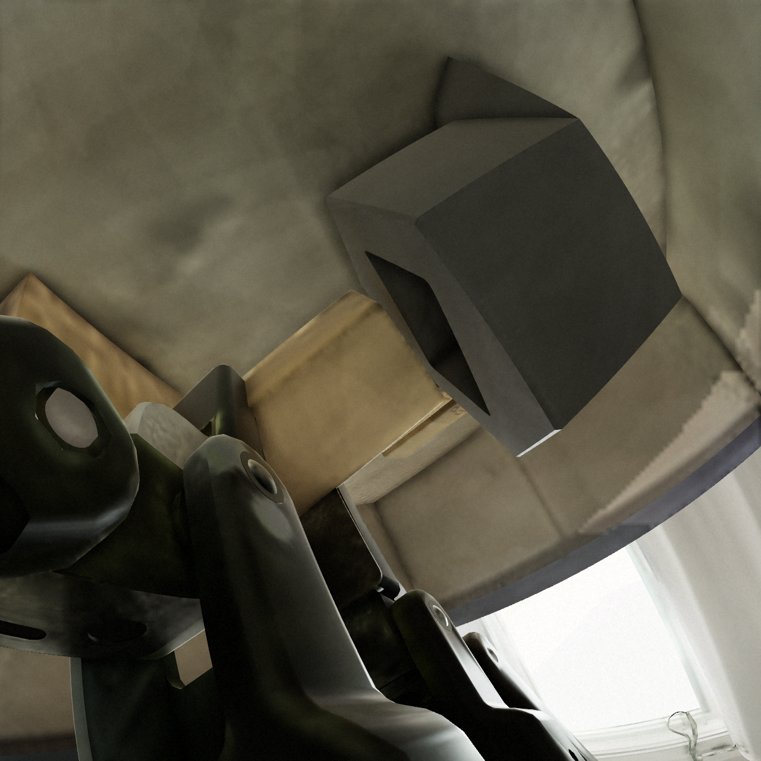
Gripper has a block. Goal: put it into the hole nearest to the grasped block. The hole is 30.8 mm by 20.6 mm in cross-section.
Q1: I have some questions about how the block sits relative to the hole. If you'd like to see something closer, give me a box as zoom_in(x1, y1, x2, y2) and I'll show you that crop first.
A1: zoom_in(200, 100, 570, 470)
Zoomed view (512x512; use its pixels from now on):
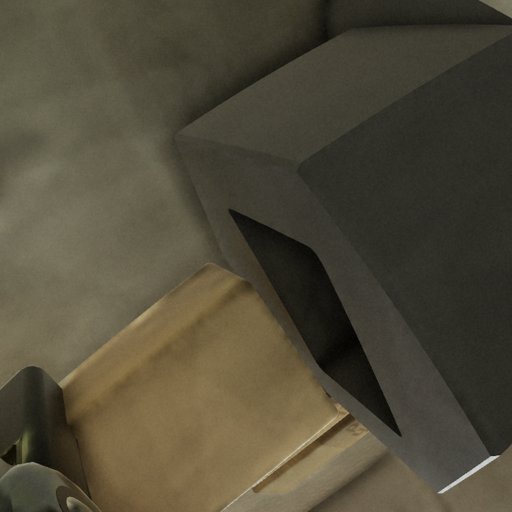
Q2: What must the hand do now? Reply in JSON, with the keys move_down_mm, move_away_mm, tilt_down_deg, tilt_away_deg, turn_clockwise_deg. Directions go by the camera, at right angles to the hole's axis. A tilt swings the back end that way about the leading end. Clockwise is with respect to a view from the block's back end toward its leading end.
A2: {"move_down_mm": 2.2, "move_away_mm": -10.1, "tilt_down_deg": -2, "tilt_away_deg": 0, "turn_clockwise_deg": 8}
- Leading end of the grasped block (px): [275, 336]
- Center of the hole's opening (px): [318, 324]
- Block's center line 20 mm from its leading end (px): [165, 429]
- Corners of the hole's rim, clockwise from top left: [224, 204], [315, 250], [404, 440], [319, 367]
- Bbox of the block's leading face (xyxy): [208, 257, 343, 416]
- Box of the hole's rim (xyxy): [224, 204, 404, 440]
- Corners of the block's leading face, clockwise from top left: [208, 257], [249, 278], [343, 416], [294, 377]
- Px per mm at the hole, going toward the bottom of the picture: 8.3
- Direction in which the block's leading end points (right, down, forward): [0.76, -0.65, 0.06]
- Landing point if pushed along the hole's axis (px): [294, 321]
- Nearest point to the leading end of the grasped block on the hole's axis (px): [296, 341]
